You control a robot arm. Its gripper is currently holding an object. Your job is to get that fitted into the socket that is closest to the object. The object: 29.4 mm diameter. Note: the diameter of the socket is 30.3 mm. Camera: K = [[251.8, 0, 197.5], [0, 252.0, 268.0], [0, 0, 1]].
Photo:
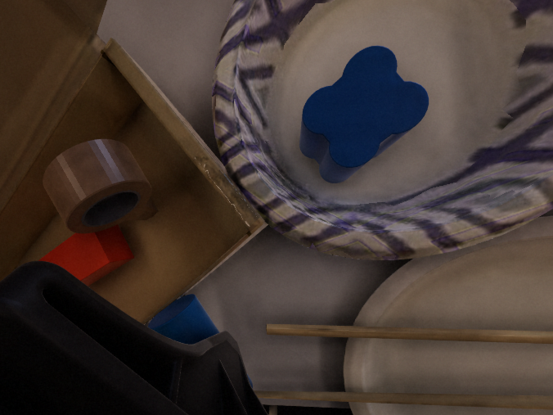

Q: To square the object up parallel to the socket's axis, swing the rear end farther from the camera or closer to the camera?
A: Closer
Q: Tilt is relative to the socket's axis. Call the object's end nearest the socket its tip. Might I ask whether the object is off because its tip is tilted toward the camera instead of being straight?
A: Yes
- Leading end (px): (171, 310)
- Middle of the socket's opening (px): (112, 209)
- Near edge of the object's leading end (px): (175, 316)
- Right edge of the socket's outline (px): (137, 196)
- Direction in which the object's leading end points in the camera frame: [-0.54, -0.83, -0.16]
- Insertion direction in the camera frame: [-0.51, -0.86, 0.04]
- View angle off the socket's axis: 67.3°
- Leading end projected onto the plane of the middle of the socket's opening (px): (112, 209)
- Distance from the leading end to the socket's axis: 0.2 mm
